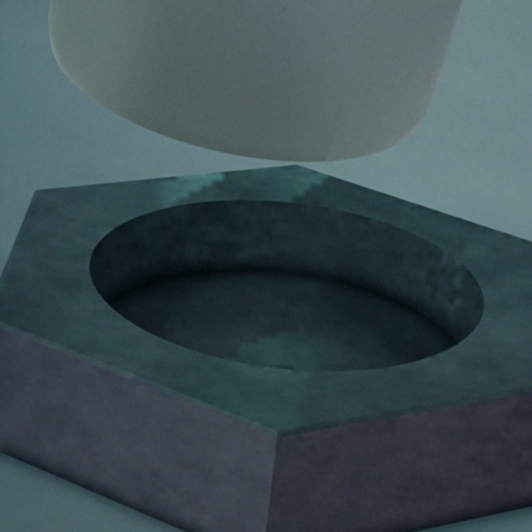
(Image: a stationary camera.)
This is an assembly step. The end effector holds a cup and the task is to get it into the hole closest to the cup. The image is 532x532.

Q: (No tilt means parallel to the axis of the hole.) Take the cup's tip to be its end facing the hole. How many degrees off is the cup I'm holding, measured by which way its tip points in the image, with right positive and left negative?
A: -6°

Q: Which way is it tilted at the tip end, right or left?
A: left

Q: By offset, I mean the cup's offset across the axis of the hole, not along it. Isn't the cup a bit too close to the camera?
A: No

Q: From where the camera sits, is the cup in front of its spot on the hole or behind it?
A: behind

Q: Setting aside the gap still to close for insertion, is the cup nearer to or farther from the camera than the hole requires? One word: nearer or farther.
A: farther

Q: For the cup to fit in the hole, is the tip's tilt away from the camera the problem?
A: Yes

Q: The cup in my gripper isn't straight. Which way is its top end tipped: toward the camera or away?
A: Toward the camera.

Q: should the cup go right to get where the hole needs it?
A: yes
